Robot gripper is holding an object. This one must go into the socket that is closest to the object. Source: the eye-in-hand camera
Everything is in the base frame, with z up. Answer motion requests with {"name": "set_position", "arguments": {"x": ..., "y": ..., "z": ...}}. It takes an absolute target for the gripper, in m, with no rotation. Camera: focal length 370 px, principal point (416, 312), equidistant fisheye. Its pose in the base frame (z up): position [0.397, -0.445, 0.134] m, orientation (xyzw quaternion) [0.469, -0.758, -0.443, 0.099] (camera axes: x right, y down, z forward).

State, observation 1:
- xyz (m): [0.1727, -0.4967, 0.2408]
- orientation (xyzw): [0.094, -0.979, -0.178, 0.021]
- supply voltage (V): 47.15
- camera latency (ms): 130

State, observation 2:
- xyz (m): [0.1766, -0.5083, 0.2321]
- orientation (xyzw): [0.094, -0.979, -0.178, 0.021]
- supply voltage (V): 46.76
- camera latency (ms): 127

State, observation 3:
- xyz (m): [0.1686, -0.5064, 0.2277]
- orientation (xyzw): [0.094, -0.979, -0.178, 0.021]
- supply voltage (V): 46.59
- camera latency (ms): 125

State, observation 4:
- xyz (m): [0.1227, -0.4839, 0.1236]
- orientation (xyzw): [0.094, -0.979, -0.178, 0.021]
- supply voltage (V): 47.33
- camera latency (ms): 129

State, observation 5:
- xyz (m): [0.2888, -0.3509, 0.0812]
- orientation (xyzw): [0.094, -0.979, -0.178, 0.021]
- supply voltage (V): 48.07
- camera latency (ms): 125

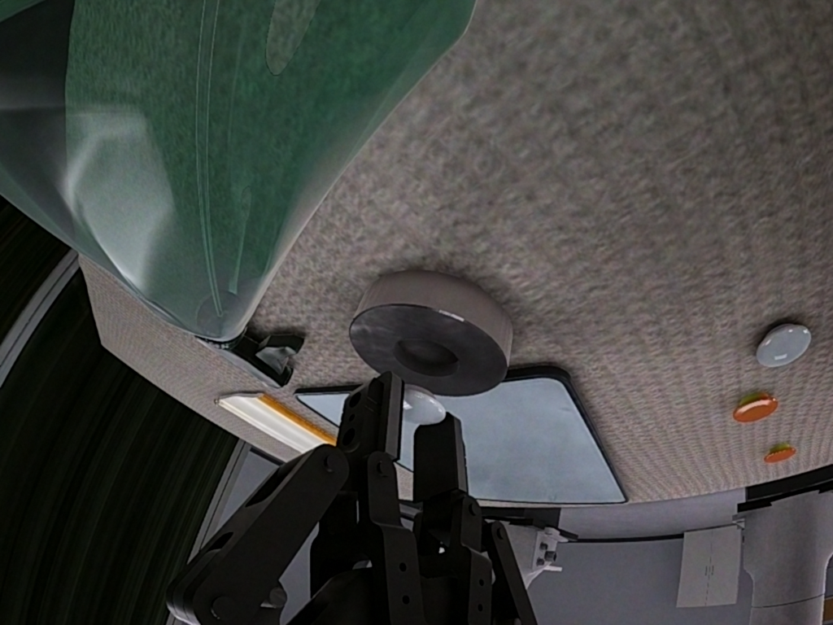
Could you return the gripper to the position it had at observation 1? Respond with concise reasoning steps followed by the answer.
Now at [0.2888, -0.3509, 0.0812]
Move by [-0.1161, -0.1458, 0.1596]
x: 0.2888 - 0.1161 = 0.1727
y: -0.3509 - 0.1458 = -0.4967
z: 0.0812 + 0.1596 = 0.2408
Answer: {"name": "set_position", "arguments": {"x": 0.1727, "y": -0.4967, "z": 0.2408}}
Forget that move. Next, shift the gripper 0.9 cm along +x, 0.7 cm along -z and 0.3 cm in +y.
{"name": "set_position", "arguments": {"x": 0.2978, "y": -0.3479, "z": 0.0742}}
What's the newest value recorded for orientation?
[0.094, -0.979, -0.178, 0.021]
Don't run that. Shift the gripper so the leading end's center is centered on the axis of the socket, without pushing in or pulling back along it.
{"name": "set_position", "arguments": {"x": 0.2912, "y": -0.3531, "z": 0.0812}}
